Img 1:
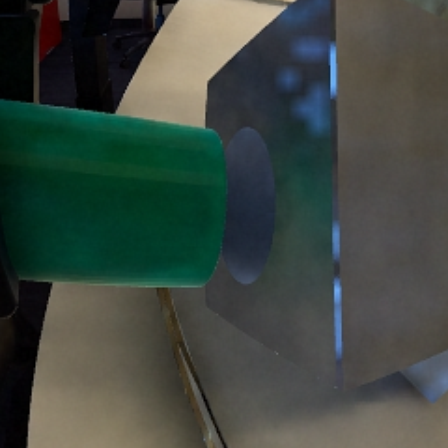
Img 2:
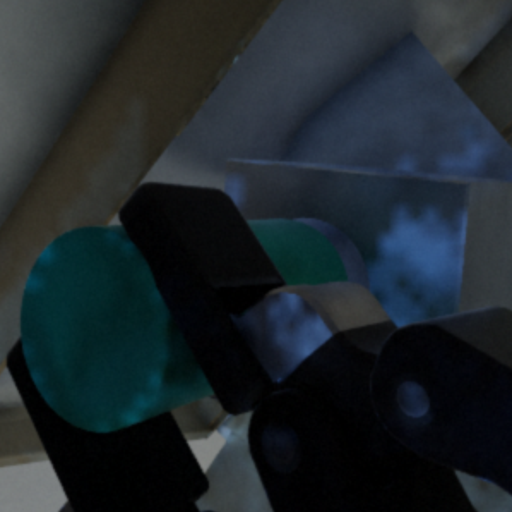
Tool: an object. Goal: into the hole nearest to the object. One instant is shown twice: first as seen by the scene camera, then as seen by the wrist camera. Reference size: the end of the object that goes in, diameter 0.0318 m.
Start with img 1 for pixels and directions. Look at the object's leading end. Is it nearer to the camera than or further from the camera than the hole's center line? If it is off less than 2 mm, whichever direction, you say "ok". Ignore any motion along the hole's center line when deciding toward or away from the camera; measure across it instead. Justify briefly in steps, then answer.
Img 1: leading end at [202, 208], hole at [240, 206]
Img 2: leading end at [287, 288], hole at [308, 286]
Let g be the gap along the axis, d the offset away from img 1's camera, and s the offset downward in img 1
s ≈ 0.6 mm
In img 1 it looks 7.7 mm out along the axis: 0.93 g + 0.38 d = 7.7
In img 2 it looks -0.7 mm across the axis (down is positive): -0.93 d - 0.36 s = -0.7
Solving: g = 8.1 mm, d = 0.5 mm
So: ok
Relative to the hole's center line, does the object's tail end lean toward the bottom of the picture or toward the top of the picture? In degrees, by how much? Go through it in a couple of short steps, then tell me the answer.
Leading end at [202, 208]
30 mm back along its center line: [53, 194]
If it were straight, that would be at [53, 204]
The difference has a component of 10.2 px toward the top of the picture
At about 5.57 px/mm, that's 10.2 / 5.57 = 1.8 mm
Its tail end leans asin(1.8 / 30) = 3° that way, so its leading end points toward the bottom of the picture
So: up, 3 degrees
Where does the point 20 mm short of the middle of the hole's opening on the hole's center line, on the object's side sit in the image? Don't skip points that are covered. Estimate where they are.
[145, 204]
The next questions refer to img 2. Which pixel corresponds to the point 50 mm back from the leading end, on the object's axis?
[132, 321]
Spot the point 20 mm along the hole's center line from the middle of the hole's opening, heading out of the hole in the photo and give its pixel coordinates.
[257, 297]
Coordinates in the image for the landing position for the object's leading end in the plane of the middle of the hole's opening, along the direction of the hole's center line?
[306, 284]
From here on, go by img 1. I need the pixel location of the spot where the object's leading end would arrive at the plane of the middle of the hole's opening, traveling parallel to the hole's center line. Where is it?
[239, 209]
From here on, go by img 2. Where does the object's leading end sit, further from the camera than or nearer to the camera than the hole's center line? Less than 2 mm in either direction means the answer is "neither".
neither
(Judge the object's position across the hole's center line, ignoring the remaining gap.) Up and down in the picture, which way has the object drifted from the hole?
Up
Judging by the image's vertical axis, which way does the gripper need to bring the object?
Down
